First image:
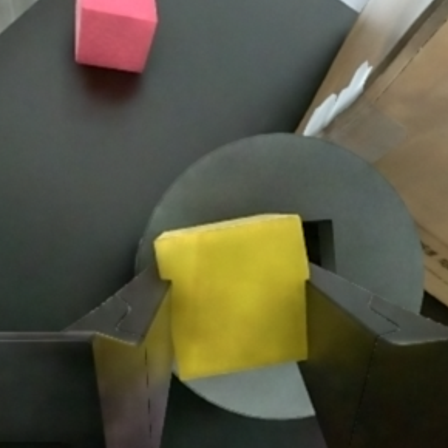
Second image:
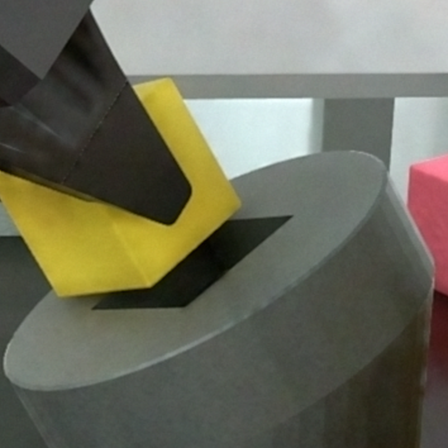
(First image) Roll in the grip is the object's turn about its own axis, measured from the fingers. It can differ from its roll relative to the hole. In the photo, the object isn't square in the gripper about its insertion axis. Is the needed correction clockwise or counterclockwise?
Clockwise
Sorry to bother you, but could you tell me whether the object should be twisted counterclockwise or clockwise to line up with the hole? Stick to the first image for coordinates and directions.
Clockwise
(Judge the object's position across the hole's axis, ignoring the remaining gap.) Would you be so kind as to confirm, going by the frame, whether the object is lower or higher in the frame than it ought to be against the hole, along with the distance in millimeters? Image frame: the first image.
Higher, 1.7 mm
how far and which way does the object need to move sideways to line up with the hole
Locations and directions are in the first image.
19.3 mm right
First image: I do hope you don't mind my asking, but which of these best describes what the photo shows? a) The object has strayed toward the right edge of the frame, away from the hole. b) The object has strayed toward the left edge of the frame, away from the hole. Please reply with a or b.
b
